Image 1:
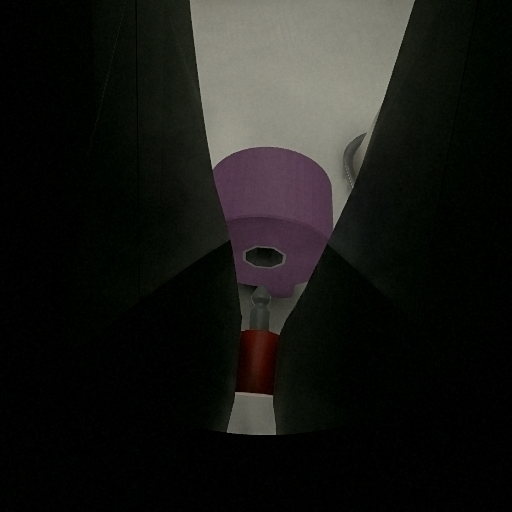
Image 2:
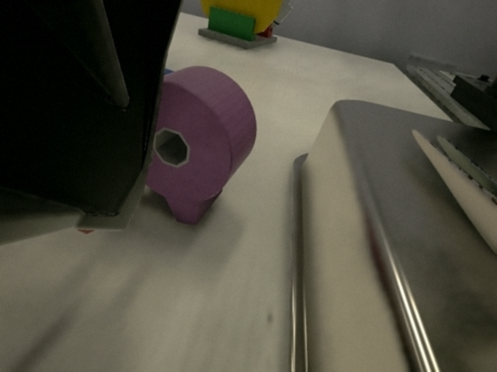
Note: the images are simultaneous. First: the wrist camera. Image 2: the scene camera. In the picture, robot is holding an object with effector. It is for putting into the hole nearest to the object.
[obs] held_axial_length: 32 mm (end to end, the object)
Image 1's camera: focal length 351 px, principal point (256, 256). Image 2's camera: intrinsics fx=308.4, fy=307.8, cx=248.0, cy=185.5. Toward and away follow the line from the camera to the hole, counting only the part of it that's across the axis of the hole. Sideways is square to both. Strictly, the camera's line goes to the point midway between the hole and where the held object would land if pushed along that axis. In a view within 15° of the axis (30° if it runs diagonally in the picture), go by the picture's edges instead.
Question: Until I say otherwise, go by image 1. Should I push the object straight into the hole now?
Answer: No. Tilt the object's tail end 5° toward the camera, pivoting on its leading end. Shift the object 4 mm away from the camera. Then push it straight in.

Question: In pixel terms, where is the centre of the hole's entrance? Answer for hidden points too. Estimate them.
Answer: (264, 257)

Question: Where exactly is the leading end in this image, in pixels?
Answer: (262, 285)

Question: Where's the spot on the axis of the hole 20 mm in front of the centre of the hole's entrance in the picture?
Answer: (259, 313)

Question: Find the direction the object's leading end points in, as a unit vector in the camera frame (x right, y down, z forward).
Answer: [0.08, -0.90, 0.43]

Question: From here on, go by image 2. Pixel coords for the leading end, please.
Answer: (150, 151)

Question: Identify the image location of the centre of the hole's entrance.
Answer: (171, 148)

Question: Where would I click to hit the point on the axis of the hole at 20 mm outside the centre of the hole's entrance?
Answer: (136, 173)

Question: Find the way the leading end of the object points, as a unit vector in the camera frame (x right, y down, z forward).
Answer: [0.34, -0.56, 0.76]

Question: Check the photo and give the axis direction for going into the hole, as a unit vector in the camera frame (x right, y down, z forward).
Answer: [0.32, -0.49, 0.81]

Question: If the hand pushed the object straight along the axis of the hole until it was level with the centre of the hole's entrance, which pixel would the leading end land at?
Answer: (171, 137)

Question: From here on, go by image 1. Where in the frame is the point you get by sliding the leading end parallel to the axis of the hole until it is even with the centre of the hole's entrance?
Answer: (264, 251)
